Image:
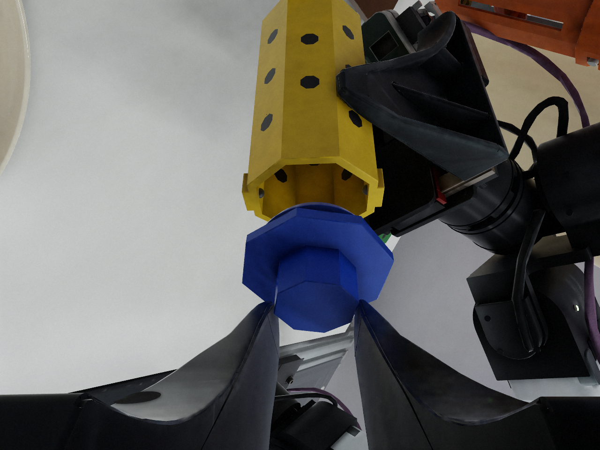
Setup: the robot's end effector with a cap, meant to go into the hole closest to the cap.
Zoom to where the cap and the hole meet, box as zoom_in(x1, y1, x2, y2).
zoom_in(140, 100, 390, 350)
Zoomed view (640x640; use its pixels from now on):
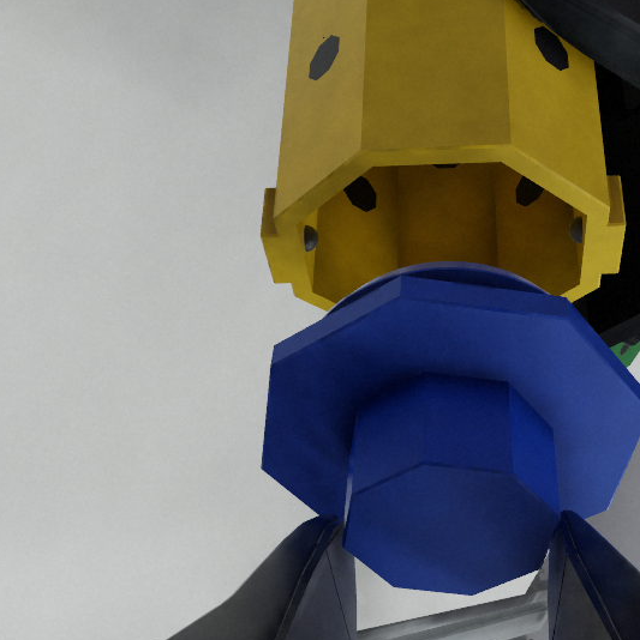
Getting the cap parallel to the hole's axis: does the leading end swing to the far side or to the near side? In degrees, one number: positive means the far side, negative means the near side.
-15
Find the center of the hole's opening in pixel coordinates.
(442, 256)
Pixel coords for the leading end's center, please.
(449, 359)
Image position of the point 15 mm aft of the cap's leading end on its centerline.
(449, 443)
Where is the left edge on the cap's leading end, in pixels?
(316, 359)
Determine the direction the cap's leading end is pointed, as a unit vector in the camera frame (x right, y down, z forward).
[0.03, -0.67, 0.74]
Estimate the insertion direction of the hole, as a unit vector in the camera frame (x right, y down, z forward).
[0.01, -0.84, 0.54]
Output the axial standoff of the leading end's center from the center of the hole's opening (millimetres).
17.6
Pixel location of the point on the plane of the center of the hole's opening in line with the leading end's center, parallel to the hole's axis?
(448, 253)
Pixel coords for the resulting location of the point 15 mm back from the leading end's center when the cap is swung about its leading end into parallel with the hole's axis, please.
(450, 460)
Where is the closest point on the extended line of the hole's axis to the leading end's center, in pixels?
(443, 361)
